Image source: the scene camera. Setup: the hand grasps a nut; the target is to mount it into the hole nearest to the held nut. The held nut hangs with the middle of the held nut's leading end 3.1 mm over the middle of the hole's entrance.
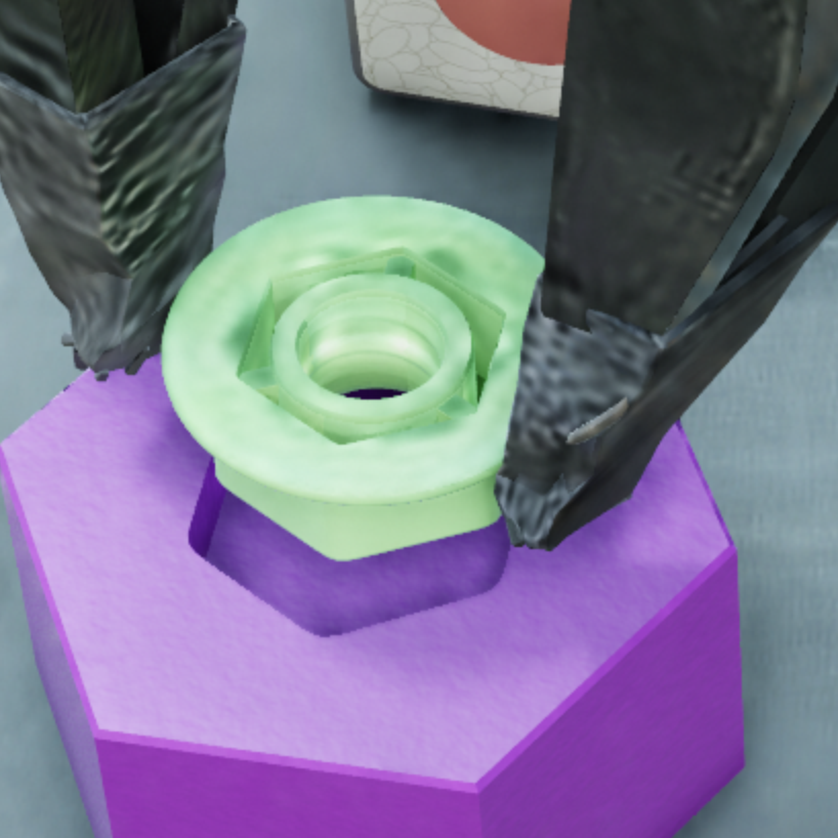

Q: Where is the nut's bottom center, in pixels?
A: (375, 446)
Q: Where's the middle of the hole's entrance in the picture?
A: (361, 494)
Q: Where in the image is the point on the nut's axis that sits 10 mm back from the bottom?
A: (372, 363)
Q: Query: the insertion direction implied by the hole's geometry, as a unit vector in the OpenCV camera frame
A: [0.03, 0.63, 0.78]
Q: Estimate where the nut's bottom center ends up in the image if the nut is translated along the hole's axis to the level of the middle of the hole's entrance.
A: (378, 469)
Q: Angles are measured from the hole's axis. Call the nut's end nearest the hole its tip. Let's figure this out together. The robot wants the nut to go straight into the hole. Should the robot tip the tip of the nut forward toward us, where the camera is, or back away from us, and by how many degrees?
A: Back away from us, 4 degrees.
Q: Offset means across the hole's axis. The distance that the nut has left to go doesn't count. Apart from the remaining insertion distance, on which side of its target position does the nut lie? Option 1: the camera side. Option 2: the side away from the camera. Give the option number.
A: 2
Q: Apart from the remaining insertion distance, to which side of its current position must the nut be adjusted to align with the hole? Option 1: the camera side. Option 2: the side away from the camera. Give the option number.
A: 1
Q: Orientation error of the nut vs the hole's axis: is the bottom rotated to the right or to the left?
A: Left
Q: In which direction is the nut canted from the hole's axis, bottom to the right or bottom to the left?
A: Left
